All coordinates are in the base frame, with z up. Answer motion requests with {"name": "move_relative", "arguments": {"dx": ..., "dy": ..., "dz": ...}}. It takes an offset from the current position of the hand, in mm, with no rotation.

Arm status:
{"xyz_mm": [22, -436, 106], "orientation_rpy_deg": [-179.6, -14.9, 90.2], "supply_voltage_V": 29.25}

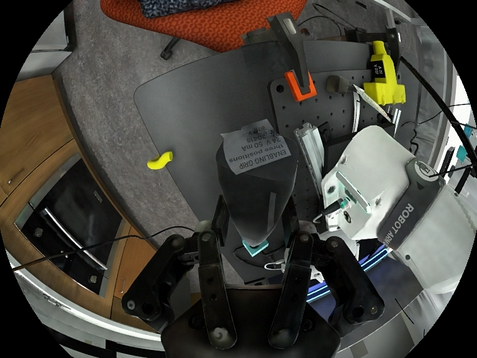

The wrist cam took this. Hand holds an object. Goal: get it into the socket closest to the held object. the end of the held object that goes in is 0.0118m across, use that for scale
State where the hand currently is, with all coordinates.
[22, -436, 106]
